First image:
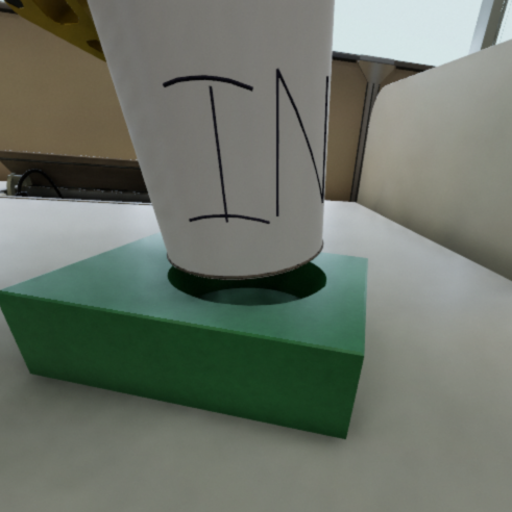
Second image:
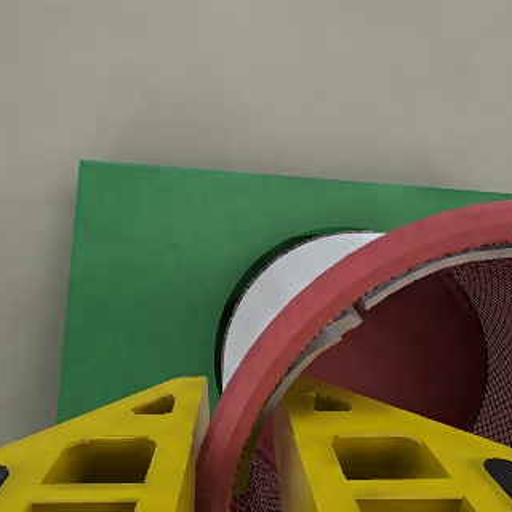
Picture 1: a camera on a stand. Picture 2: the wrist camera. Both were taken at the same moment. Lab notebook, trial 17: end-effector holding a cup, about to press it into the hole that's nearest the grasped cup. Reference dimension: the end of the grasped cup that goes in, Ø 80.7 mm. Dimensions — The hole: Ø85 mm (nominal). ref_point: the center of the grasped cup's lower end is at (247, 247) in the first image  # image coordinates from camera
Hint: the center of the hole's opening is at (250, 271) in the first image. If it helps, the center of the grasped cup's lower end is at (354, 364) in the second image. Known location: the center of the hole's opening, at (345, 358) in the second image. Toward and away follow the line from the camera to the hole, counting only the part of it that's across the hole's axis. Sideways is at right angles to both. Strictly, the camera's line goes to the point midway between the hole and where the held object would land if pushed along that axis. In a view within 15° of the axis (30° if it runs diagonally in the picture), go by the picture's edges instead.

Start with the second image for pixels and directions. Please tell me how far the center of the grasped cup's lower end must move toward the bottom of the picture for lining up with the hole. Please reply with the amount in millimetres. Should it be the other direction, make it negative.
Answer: -0.7
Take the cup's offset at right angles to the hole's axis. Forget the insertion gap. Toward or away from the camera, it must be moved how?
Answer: Away from the camera
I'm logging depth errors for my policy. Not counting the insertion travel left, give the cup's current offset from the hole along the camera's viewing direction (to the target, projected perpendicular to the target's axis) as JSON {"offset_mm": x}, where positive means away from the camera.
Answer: {"offset_mm": -1.3}
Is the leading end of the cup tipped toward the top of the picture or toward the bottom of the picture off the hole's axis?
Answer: up
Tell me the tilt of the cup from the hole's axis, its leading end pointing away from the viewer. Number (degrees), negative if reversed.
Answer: 2
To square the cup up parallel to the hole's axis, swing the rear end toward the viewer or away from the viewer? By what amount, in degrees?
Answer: 2 deg away
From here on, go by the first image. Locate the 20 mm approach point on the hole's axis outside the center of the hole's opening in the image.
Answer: (250, 234)
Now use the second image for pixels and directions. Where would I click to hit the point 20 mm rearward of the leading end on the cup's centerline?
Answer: (373, 383)
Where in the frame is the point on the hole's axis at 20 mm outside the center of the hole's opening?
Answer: (367, 366)
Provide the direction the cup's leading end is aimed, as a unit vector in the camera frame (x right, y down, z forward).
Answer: [-0.02, -0.01, 1.00]
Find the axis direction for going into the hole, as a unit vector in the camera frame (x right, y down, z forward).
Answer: [-0.10, 0.11, 0.99]
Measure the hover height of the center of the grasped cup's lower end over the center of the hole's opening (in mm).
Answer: 13.5
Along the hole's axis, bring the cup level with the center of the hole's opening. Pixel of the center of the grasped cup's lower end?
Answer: (341, 358)
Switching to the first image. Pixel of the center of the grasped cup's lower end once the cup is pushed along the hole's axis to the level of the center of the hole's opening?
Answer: (247, 271)
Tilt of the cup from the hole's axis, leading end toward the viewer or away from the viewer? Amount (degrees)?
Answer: 5 deg away
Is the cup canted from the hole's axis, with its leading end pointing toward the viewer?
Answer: no
